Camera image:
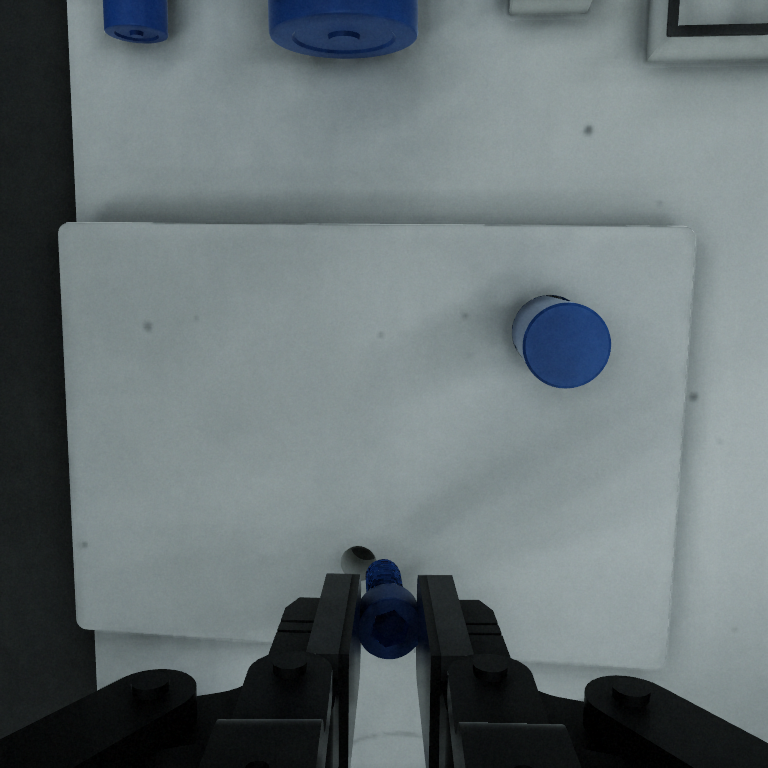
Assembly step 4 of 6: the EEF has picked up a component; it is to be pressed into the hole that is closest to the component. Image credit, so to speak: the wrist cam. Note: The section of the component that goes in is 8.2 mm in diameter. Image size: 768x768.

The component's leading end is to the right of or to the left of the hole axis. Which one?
right

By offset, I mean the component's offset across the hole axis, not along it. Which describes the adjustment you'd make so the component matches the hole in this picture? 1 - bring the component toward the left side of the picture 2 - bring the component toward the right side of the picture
1

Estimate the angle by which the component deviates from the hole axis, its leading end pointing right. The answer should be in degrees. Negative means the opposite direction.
-9

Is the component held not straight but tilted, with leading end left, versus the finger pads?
yes

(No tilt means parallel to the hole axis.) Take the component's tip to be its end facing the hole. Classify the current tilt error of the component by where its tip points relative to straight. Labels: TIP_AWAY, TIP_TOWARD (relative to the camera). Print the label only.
TIP_AWAY

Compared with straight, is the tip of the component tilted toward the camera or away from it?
The tip is tilted 4° away from the camera.

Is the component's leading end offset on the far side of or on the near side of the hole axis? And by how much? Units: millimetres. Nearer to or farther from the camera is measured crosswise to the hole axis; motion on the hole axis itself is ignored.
5 mm to the near side

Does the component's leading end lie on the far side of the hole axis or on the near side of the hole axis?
near side

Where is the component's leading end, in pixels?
[383, 575]

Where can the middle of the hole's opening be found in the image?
[358, 563]

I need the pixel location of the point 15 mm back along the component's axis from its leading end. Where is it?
[386, 602]

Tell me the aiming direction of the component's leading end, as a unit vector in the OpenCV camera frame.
[-0.05, -0.13, 0.99]

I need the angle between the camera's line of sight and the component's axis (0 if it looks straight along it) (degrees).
22

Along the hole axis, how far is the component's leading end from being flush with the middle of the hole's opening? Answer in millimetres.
13 mm

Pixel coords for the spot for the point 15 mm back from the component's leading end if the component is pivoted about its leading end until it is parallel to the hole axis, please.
[374, 603]

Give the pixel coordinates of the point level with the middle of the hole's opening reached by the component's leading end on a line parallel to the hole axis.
[389, 555]
